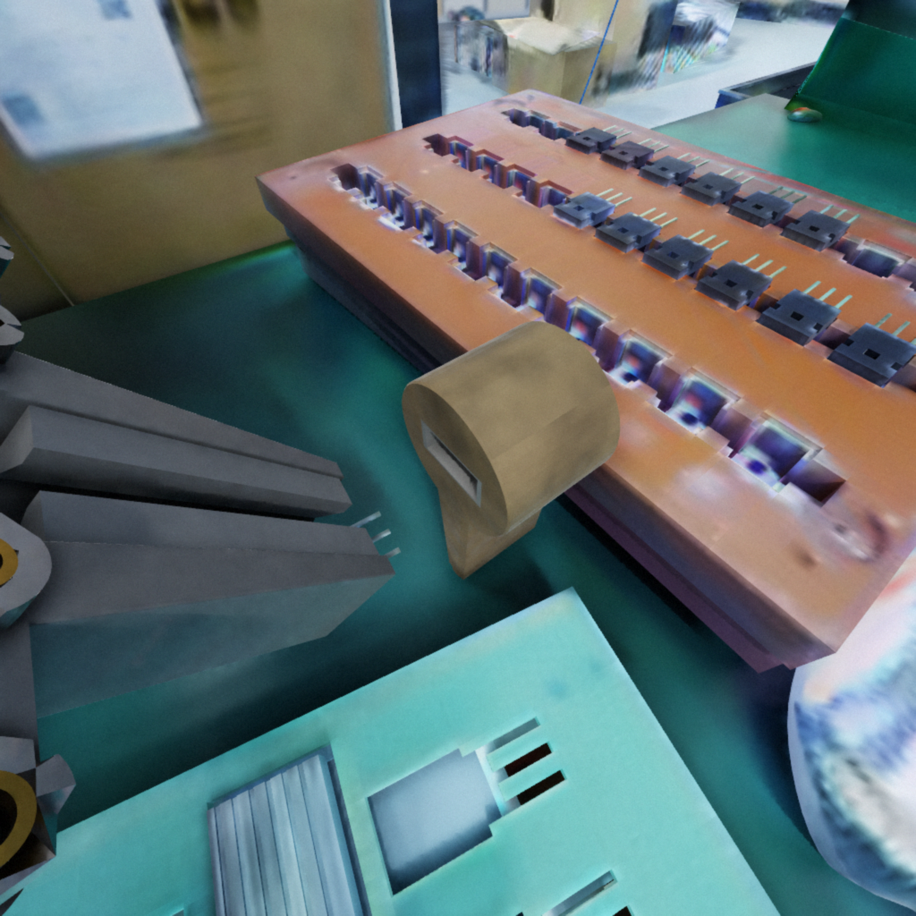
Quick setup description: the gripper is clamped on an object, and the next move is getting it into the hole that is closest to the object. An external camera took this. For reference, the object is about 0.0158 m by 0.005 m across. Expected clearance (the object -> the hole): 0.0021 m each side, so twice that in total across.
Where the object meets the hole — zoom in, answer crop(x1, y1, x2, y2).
crop(350, 410, 540, 600)
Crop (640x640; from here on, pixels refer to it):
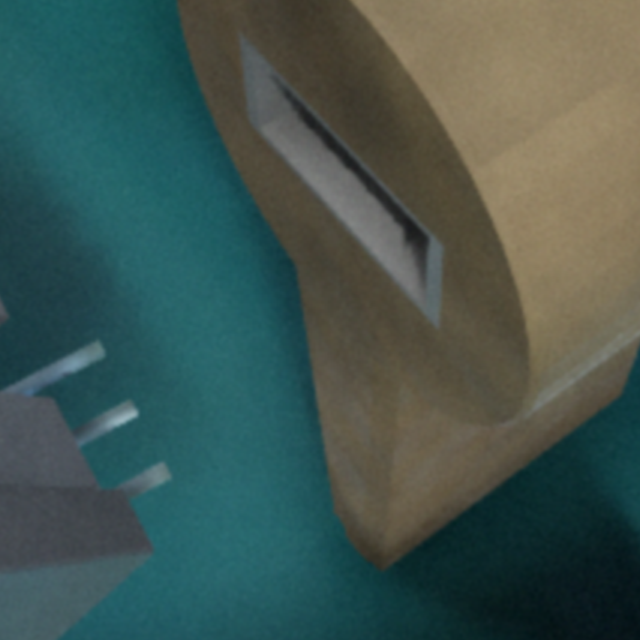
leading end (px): (134, 407)
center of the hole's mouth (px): (337, 178)
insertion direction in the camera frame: [0.80, -0.49, 0.35]
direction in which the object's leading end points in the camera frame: [0.86, -0.44, 0.24]
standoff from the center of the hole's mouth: 18.4 mm
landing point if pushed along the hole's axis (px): (338, 275)
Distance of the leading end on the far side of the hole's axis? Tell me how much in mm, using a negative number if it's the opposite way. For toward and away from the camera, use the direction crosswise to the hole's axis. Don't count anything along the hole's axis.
11.6
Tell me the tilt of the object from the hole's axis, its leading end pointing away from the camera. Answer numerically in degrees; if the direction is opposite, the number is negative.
-7
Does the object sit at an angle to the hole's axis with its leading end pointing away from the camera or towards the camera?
towards
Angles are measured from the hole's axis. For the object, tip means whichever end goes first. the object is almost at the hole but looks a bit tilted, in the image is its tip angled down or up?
its tip is angled down.
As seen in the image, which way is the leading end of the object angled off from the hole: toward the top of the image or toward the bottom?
bottom
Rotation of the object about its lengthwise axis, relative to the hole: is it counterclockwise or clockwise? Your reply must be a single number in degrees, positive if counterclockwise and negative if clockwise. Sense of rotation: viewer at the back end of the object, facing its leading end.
-4
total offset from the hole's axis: 13.1 mm
